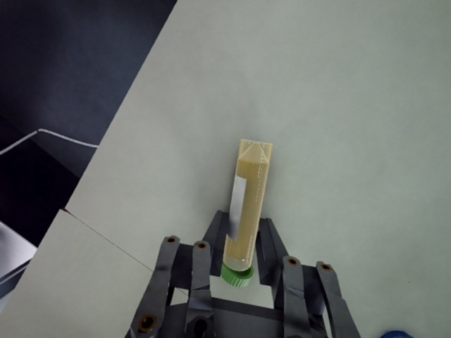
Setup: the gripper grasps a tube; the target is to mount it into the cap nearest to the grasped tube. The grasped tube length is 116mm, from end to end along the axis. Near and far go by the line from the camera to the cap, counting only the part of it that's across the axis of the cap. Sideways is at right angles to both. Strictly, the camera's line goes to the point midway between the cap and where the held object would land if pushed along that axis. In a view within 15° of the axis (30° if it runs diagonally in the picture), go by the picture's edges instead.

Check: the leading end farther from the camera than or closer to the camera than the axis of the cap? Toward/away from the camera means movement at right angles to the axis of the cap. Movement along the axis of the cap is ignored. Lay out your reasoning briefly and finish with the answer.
Leading end at [236, 260], cap at [237, 263]
Gap along the axis ≈ 6.7 mm
Pushed straight in, it lands at [234, 265]
Its miss has a component of 3.5 px closer to the camera
Scale that way ≈ 0.68 px/mm
Offset = 3.5 / 0.68 = 5.1 mm
Answer: Closer
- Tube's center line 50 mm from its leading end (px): [244, 213]
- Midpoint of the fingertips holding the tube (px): [242, 225]
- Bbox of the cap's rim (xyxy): [224, 253, 250, 276]
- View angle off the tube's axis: 52°
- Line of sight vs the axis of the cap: 52°
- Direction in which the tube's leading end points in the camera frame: [-0.13, 0.97, 0.21]
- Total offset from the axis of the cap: 5.5 mm
